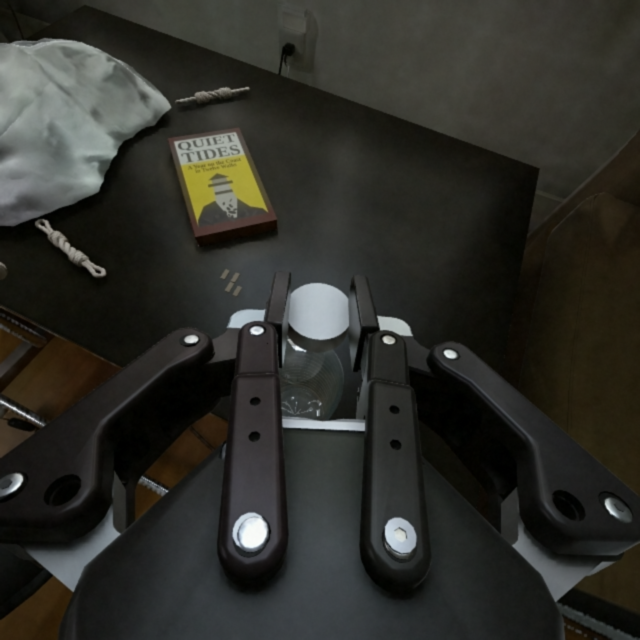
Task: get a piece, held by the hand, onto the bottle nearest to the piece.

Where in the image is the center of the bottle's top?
(299, 352)

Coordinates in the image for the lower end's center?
(316, 324)

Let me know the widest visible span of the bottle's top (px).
50

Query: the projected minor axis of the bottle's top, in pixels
47

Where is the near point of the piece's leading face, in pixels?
(313, 352)

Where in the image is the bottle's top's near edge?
(296, 377)

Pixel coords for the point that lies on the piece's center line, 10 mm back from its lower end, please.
(318, 312)

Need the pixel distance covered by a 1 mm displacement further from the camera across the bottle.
1.9

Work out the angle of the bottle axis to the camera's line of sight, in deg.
20.0

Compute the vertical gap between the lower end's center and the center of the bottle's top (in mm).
17.2

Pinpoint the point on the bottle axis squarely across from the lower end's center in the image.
(300, 339)

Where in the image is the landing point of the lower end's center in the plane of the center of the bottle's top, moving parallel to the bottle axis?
(314, 338)

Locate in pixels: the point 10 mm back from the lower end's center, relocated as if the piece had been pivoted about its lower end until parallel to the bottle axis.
(318, 314)

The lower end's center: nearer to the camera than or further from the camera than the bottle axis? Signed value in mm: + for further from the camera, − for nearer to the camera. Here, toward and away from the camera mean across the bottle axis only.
8.7

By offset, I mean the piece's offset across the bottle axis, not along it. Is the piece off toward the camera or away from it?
away

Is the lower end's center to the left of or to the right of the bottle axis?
Right

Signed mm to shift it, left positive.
6.5 mm

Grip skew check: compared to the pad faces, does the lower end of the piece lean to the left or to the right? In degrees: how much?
1.2 degrees left

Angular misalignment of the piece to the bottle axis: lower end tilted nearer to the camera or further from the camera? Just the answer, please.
Nearer
